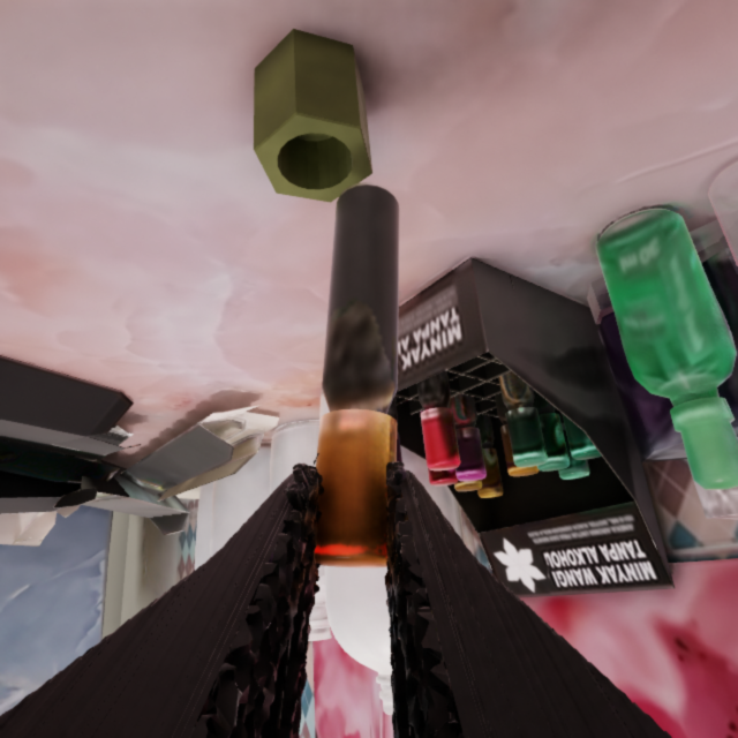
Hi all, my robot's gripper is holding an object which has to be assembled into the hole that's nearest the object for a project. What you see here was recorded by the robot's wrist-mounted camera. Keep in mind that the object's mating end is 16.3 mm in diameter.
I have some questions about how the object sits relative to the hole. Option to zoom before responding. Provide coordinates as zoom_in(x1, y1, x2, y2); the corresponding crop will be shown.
zoom_in(140, 80, 490, 430)
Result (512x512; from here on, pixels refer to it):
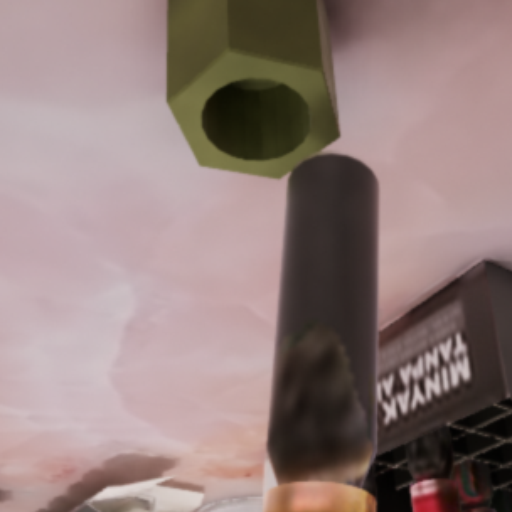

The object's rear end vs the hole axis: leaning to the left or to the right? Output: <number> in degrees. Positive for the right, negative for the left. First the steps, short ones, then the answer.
Leading end at (333, 182)
50 mm back along its center line: (320, 443)
If it were straight, that would be at (358, 446)
The difference has a component of 38.4 px to the left
At about 6.65 px/mm, that's 38.4 / 6.65 = 5.8 mm
Its rear end leans asin(5.8 / 50) = 7° that way, so its leading end points to the right
Answer: -7

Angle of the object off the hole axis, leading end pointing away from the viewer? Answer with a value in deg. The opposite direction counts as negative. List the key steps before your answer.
If it were straight, the object would be seen about 50° from end-on
It's seen about 48° from end-on
Its rear end leans 50 - 48 = 2° toward the viewer, so its leading end points away from the viewer
Answer: 2

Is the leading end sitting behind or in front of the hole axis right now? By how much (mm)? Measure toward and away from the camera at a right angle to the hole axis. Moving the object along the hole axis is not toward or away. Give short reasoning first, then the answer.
Leading end at (333, 182), hole at (256, 122)
Gap along the axis ≈ 15.9 mm
Pushed straight in, it lands at (327, 113)
Its miss has a component of 4.5 px toward the viewer
Scale that way ≈ 4.08 px/mm
Offset = 4.5 / 4.08 = 1.1 mm
Answer: In front, 1.1 mm
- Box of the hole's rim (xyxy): [201, 78, 311, 160]
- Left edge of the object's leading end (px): (287, 181)
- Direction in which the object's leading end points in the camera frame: [0.04, -0.91, 0.42]
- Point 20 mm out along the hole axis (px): (261, 209)
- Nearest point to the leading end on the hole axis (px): (260, 191)
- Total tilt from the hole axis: 7°
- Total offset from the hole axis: 13.1 mm
